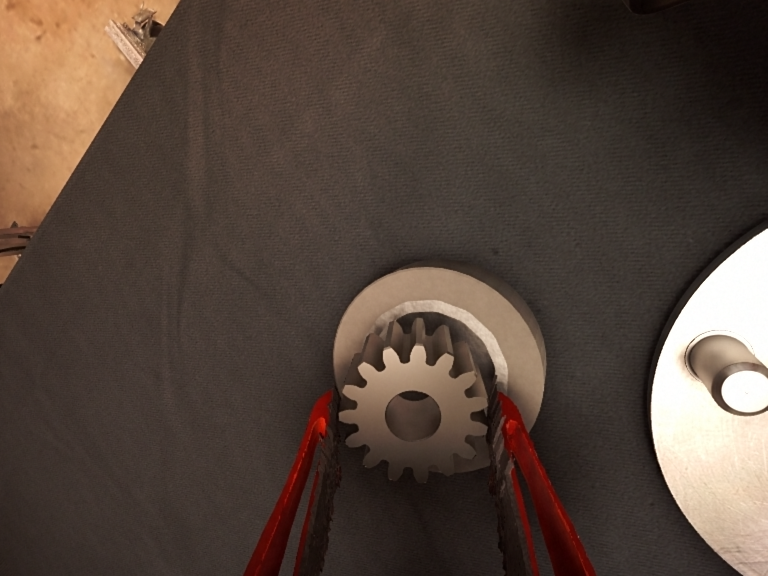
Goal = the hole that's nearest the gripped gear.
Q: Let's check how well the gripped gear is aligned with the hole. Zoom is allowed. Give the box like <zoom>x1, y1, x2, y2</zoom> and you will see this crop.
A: <zoom>310, 250, 550, 490</zoom>
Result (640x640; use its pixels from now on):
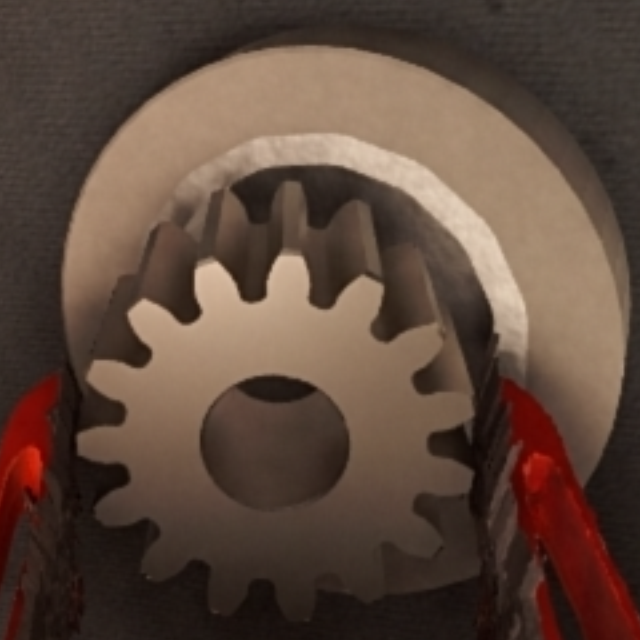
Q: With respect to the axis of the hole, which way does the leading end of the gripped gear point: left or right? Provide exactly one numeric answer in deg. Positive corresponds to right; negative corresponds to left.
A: -16
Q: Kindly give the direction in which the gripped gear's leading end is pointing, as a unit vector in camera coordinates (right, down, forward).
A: [0.07, -0.22, 0.97]
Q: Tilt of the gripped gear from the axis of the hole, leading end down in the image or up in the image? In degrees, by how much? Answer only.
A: 0 deg
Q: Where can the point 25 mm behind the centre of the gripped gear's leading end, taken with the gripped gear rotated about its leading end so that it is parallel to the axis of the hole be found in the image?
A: (208, 433)
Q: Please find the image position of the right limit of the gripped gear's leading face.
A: (451, 350)
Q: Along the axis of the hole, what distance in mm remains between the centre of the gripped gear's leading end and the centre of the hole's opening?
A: 6.8 mm
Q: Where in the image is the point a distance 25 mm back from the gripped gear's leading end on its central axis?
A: (274, 441)
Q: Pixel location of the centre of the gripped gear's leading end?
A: (277, 345)
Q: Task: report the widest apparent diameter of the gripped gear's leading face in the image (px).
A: 344 px
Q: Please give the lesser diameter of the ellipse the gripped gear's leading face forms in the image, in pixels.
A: 318 px
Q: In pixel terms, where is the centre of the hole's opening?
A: (319, 331)
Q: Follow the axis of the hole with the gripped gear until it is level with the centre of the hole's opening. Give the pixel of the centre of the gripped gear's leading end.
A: (292, 325)
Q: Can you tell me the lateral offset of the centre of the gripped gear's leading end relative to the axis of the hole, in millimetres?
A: 3.6 mm
